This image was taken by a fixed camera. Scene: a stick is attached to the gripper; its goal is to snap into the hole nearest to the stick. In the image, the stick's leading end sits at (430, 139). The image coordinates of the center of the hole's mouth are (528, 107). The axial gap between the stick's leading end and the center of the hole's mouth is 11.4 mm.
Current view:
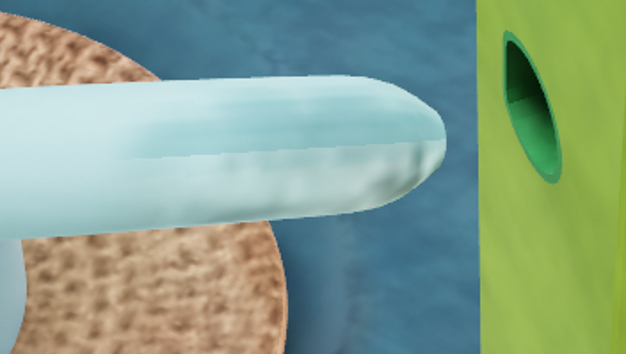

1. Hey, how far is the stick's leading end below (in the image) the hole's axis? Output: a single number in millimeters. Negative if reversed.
-0.1
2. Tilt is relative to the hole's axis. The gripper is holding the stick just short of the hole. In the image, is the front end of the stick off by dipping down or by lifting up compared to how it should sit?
down
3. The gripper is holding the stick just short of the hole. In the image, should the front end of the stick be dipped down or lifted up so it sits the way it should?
up
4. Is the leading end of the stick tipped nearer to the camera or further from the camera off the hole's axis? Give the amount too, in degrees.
further, 18 deg
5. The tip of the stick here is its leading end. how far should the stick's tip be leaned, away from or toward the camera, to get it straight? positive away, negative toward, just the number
-18°
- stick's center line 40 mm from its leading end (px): (84, 159)
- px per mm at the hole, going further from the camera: 2.5
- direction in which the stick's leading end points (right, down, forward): [0.85, -0.08, 0.52]
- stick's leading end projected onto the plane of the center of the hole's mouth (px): (526, 106)
